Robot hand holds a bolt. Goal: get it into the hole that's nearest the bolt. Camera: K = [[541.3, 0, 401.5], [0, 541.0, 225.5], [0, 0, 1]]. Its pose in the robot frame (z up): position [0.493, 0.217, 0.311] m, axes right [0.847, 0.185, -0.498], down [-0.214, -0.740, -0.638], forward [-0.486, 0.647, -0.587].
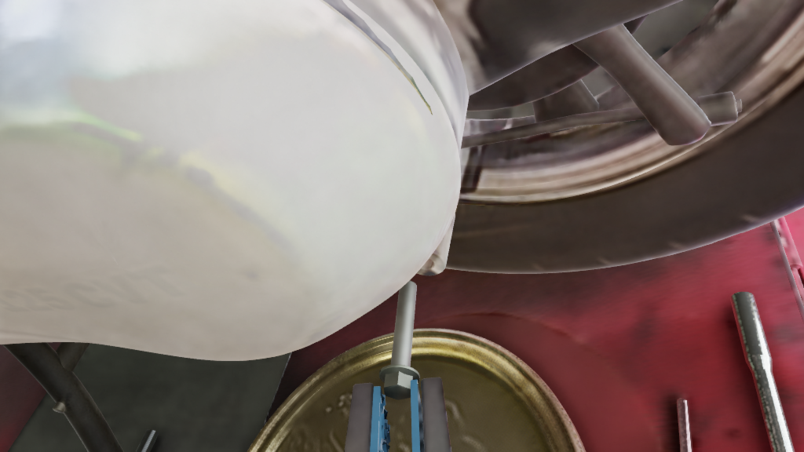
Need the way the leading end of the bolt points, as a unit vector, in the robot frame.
[-0.12, 0.99, 0.00]

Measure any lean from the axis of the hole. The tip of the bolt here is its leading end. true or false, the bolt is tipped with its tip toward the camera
false

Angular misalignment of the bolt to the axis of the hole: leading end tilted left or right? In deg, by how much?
5.4 deg left

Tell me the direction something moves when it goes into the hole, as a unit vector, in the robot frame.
[0.00, 1.00, 0.00]

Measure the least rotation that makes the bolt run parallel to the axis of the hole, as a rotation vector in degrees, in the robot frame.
[0, 0, -7]

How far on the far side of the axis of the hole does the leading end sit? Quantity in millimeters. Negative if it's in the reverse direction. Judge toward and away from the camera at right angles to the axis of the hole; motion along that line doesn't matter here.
-2.1
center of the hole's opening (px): (424, 263)
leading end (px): (408, 284)
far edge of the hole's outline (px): (423, 269)
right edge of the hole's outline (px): (433, 265)
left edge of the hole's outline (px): (415, 261)
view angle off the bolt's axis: 51.7 deg
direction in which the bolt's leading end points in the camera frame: [0.08, -0.71, 0.70]
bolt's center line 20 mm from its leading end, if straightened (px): (397, 335)
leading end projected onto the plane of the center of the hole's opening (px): (414, 257)
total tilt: 6.7 deg
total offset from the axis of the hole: 4.6 mm
